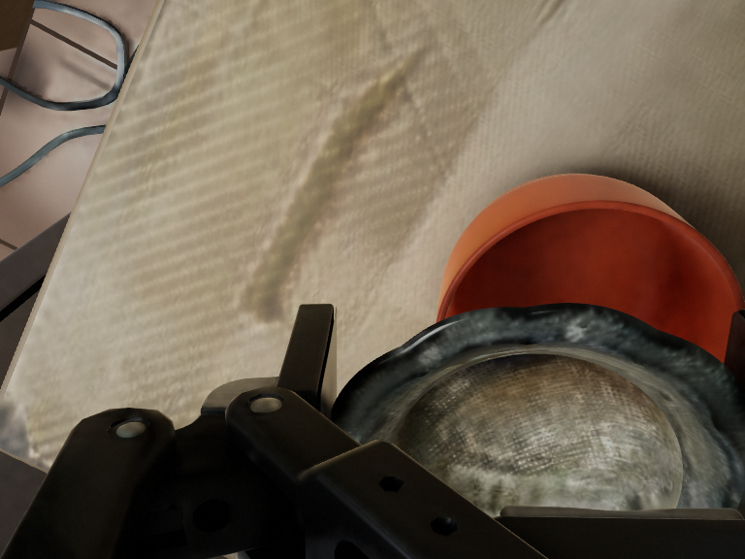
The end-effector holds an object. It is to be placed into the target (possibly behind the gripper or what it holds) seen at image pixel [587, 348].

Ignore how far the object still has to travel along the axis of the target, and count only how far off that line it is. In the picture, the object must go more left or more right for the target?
More right
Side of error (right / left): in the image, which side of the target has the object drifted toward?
Left
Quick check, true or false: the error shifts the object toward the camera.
False
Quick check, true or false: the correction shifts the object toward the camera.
True
